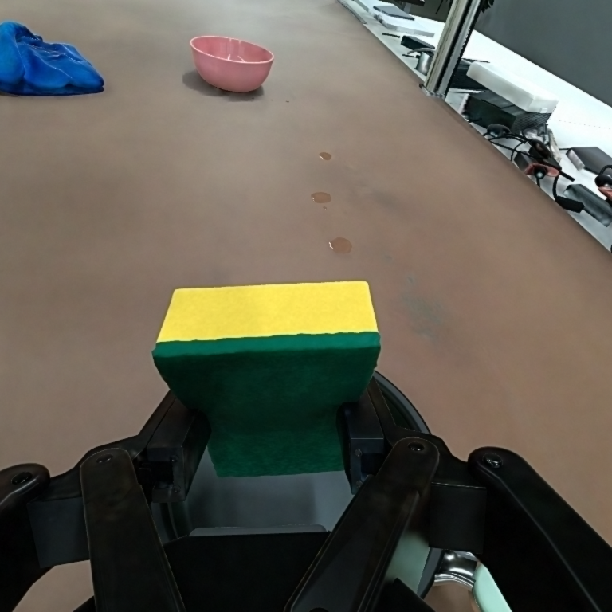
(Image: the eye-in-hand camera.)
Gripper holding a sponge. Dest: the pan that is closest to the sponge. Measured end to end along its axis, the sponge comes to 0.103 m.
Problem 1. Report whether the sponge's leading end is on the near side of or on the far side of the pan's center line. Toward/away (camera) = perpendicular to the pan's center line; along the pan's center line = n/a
Near side
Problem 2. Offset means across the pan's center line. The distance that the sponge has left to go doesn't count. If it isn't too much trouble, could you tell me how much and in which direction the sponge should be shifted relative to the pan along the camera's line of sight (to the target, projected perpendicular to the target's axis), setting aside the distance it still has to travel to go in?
10.1 mm away from the camera
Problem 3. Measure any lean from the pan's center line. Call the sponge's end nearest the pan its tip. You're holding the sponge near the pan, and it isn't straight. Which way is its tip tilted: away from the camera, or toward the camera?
away
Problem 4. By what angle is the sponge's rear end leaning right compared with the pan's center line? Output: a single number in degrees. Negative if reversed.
-11
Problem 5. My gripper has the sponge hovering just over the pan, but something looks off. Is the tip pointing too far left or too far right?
Too far right.
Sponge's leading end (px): (278, 447)
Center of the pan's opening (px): (307, 458)
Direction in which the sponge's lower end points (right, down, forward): [0.02, 0.68, 0.73]
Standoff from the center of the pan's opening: 18.7 mm
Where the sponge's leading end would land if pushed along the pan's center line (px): (273, 463)
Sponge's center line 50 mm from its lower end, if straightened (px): (296, 395)
